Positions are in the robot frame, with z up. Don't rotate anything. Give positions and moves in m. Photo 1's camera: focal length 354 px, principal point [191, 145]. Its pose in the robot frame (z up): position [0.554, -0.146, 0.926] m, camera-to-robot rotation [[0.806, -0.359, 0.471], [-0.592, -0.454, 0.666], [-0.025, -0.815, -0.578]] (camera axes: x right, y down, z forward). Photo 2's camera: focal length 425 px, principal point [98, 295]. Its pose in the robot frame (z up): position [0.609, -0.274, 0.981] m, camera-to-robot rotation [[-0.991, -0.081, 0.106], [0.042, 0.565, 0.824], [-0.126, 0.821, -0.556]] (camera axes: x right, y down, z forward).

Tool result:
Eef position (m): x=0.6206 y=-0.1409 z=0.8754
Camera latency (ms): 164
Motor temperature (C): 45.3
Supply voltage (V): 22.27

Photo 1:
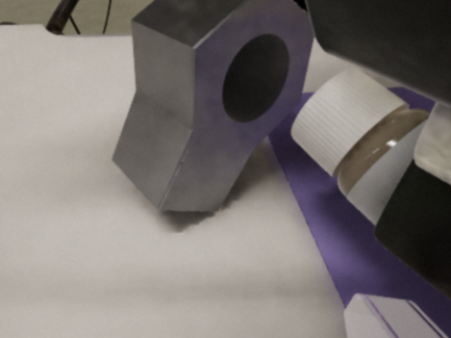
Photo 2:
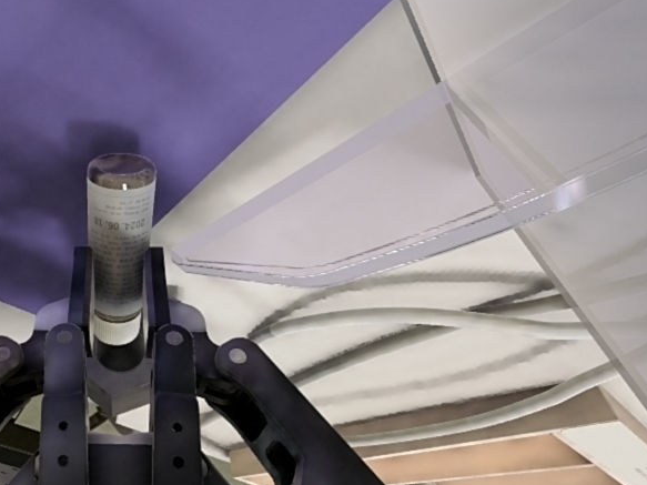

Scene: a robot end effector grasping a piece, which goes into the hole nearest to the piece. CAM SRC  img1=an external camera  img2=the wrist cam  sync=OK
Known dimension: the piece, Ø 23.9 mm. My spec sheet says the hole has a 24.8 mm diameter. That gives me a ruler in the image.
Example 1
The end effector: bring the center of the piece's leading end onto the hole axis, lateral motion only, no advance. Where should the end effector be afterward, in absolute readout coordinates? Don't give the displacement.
x=0.6188 y=-0.1409 z=0.8750
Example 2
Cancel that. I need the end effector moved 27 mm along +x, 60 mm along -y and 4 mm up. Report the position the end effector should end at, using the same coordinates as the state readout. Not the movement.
x=0.6476 y=-0.2009 z=0.8794
